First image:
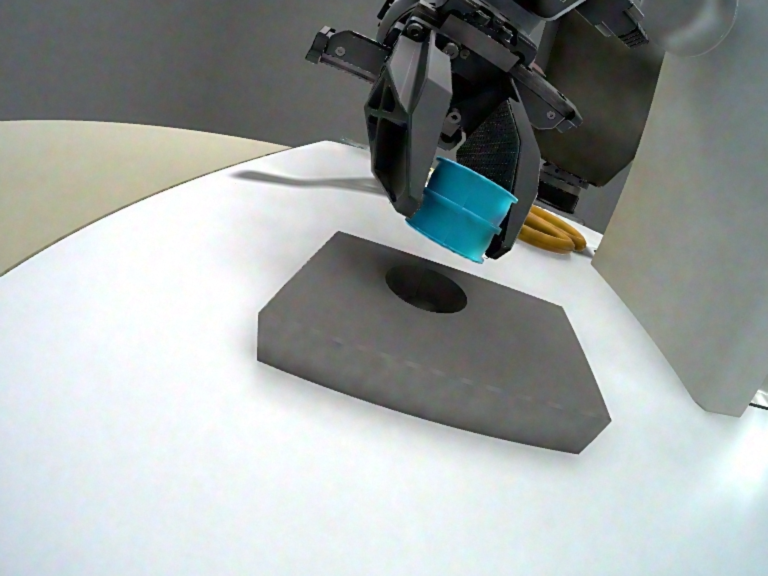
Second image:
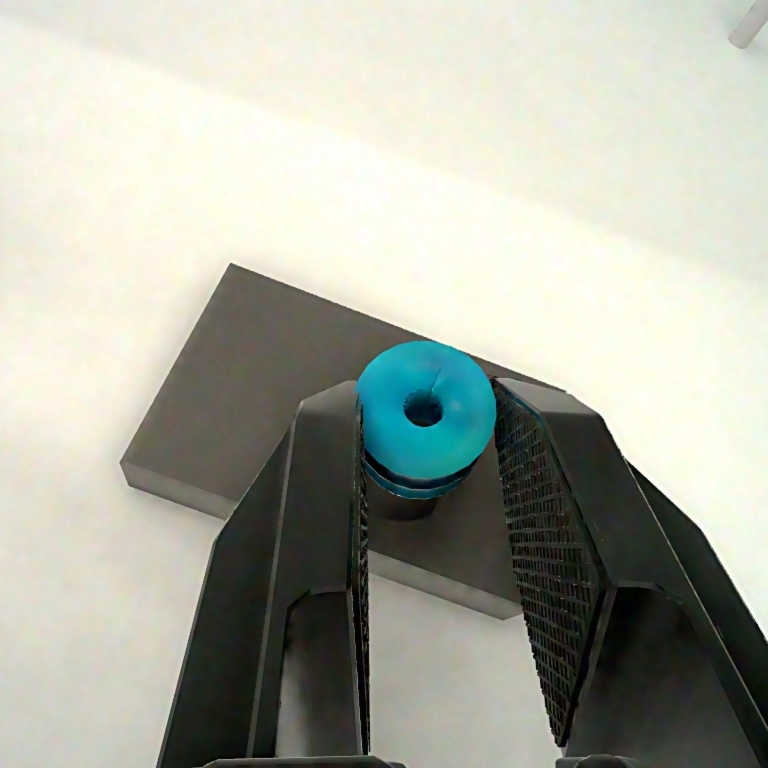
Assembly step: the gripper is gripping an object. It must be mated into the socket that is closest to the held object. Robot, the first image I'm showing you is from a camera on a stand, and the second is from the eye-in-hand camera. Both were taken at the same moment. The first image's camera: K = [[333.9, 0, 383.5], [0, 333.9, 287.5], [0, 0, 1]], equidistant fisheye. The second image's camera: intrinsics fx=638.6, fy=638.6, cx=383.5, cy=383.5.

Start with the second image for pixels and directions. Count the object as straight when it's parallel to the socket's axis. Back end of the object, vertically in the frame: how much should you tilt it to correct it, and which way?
7°, up

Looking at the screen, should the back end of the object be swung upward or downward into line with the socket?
upward

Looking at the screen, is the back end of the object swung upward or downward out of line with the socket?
downward

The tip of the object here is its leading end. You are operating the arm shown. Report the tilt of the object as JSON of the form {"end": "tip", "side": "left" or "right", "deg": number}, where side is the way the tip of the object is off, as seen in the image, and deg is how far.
{"end": "tip", "side": "right", "deg": 12}

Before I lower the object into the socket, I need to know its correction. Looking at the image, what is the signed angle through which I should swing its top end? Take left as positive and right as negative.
-12°

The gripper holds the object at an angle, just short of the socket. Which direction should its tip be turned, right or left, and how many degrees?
Left, 12 degrees
